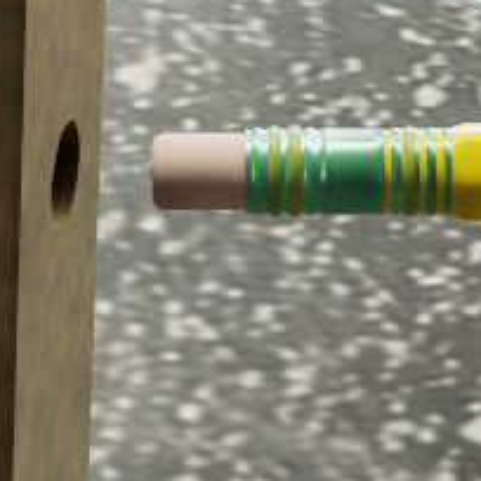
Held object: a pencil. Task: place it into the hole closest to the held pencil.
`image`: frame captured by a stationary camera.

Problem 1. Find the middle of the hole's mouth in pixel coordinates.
(65, 174)
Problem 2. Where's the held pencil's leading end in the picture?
(152, 171)
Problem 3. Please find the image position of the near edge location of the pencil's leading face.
(151, 170)
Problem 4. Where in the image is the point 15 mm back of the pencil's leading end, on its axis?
(339, 172)
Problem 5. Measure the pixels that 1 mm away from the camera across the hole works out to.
2.8
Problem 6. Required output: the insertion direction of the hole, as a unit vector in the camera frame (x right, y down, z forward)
[-0.94, -0.11, 0.32]
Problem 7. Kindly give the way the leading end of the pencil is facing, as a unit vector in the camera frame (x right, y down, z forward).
[-0.99, 0.01, 0.14]
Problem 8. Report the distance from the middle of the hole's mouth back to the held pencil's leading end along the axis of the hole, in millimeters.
7.9
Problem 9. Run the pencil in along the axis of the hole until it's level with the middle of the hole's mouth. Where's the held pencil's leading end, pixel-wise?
(58, 159)
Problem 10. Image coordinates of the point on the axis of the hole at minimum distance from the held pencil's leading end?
(159, 186)
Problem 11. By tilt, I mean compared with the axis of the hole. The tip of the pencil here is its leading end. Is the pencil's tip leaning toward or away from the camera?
It's leaning toward the camera.
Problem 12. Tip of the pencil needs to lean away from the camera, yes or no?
Yes
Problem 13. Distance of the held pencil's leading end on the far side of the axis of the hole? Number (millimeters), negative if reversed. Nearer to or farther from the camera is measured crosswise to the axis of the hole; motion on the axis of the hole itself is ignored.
-3.3
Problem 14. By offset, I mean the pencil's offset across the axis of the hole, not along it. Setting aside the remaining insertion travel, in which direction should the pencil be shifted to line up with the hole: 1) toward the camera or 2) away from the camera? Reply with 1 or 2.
2
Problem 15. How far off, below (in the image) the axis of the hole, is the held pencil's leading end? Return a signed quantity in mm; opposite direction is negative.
-1.1
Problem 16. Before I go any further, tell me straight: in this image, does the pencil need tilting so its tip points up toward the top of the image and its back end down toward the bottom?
Yes
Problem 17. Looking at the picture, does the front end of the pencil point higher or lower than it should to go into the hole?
lower
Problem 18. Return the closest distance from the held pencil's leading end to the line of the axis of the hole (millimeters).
3.5
